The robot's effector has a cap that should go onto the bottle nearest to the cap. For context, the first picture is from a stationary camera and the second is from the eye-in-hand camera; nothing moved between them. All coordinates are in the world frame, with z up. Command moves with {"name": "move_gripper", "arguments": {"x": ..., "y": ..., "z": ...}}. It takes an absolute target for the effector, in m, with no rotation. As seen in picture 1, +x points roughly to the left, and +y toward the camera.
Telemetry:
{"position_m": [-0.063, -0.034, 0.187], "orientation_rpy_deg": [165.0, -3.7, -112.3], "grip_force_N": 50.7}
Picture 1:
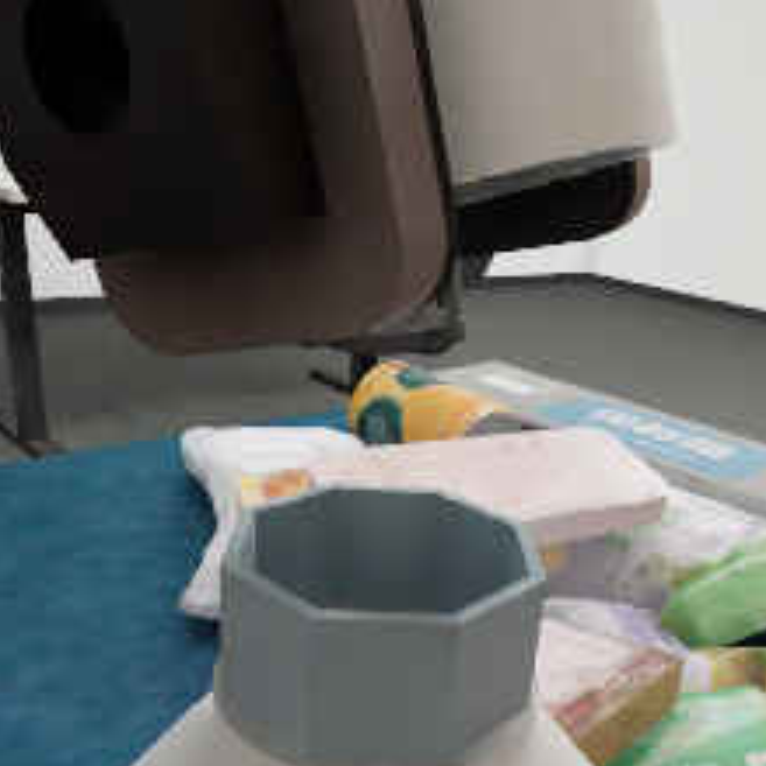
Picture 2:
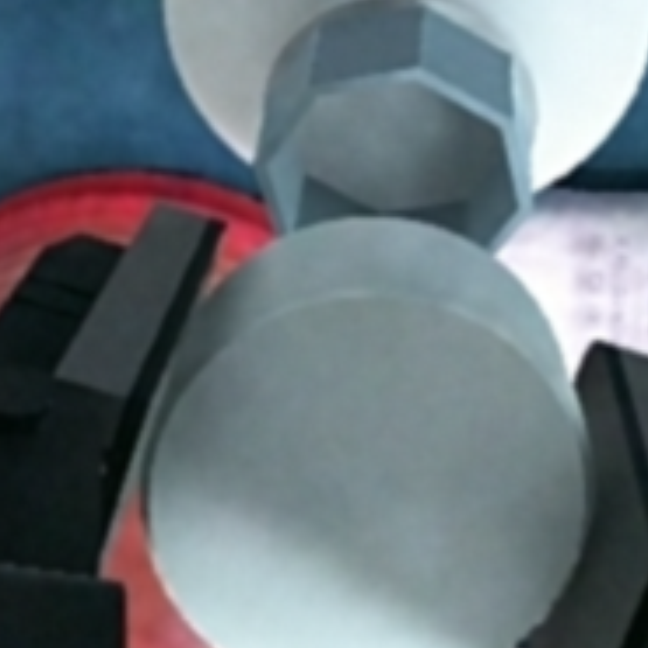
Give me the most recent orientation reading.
[165.0, -3.7, -112.3]

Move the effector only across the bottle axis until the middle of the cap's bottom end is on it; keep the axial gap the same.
{"name": "move_gripper", "arguments": {"x": -0.060, "y": -0.035, "z": 0.187}}

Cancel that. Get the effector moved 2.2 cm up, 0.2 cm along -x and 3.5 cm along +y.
{"name": "move_gripper", "arguments": {"x": -0.065, "y": 0.001, "z": 0.209}}
